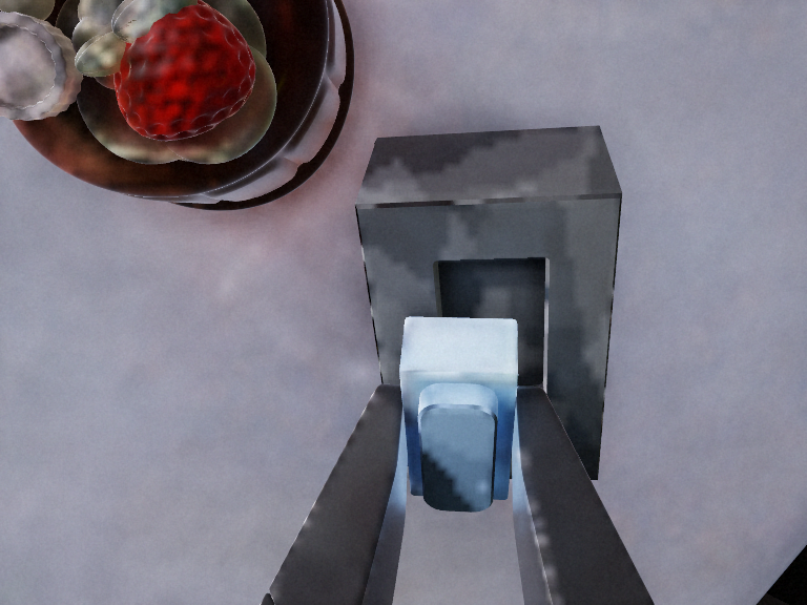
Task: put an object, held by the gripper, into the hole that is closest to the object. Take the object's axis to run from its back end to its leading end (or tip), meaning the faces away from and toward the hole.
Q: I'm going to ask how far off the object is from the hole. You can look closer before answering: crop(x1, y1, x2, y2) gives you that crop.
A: crop(260, 200, 620, 560)
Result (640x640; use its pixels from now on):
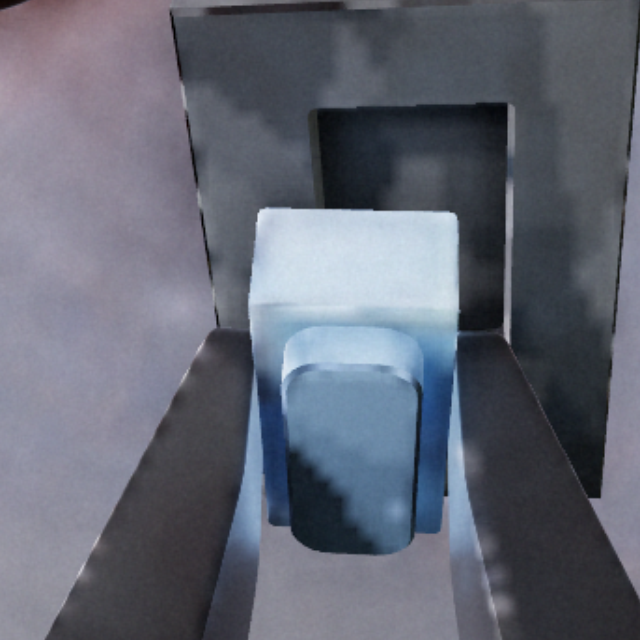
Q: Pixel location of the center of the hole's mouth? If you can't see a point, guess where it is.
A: [414, 255]
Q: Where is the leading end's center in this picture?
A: [357, 335]
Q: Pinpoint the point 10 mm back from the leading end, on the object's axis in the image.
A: [353, 428]
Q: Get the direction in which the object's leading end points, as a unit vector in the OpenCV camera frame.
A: [0.09, -0.69, 0.72]
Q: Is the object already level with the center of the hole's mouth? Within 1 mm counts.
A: No
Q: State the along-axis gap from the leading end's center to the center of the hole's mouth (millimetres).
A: 12.0
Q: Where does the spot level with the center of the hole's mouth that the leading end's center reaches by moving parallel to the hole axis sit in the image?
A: [361, 252]
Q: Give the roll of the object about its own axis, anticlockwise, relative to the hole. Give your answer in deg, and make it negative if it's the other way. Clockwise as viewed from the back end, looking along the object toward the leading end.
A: -3
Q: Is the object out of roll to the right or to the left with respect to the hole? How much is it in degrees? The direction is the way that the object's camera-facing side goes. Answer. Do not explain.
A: 3 degrees right
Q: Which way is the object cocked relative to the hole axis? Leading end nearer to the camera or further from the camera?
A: Nearer
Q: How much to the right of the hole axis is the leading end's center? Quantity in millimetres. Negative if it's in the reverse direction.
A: -5.1
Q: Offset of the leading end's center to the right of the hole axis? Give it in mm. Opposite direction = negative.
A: -5.1
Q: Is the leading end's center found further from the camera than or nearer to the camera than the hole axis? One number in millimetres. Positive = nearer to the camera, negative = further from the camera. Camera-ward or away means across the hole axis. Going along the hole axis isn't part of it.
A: 0.2
